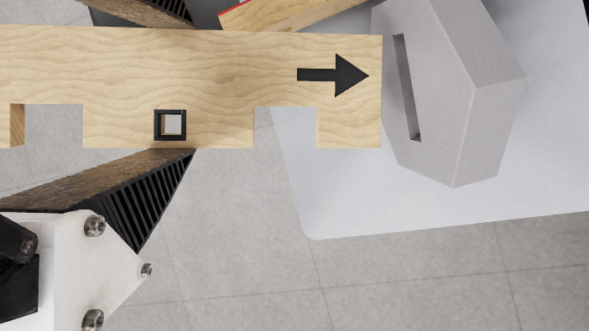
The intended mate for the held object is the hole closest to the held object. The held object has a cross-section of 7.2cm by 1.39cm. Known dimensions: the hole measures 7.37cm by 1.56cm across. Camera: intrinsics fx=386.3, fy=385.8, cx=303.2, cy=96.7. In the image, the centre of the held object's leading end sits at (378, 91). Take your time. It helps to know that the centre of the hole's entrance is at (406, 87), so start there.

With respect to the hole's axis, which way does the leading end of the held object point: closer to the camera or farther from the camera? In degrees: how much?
6° closer
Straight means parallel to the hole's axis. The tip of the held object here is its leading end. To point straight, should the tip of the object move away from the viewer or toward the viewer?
away
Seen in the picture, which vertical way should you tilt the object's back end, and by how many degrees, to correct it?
Down, 12°
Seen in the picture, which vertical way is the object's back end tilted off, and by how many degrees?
Up, 12°
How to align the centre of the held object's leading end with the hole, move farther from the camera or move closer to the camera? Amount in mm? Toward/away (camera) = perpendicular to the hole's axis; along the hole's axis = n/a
5 mm farther
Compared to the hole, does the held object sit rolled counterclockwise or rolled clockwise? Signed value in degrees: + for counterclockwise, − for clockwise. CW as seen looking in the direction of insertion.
+1
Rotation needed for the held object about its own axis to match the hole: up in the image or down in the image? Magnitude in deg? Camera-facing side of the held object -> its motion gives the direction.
1° down
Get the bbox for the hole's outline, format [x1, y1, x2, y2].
[392, 32, 421, 142]
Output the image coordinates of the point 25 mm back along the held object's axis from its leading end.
(340, 91)
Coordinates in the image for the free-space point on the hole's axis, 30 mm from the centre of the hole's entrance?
(365, 96)
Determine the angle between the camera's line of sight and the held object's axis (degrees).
73
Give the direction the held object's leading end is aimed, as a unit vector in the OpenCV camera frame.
[1.00, 0.01, 0.10]
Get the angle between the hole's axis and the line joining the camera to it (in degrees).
63
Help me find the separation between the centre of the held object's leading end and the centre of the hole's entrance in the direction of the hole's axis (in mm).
23
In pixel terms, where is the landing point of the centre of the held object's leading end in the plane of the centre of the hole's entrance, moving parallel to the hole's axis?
(409, 85)
